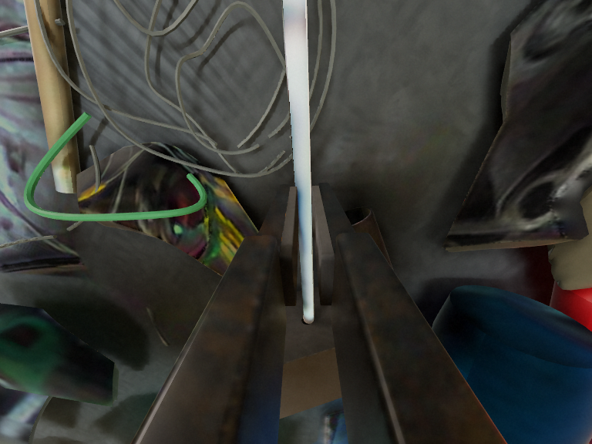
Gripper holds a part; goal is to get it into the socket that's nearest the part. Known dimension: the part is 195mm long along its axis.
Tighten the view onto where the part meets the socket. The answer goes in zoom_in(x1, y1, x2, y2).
zoom_in(270, 260, 370, 360)
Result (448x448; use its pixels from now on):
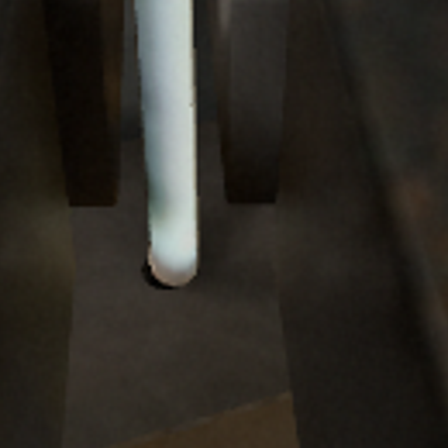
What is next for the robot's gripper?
Tilt the part's back end 3° left and 13° farther from the camera, pivoting on its leading end. Shift the part 1.3 mm left and 1.3 mm farther from the camera. Then slide it straight in.
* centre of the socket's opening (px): (167, 268)
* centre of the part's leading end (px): (174, 265)
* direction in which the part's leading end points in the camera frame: [0.06, 0.86, 0.50]
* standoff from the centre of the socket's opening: 1.7 mm
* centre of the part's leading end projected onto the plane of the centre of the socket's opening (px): (175, 273)
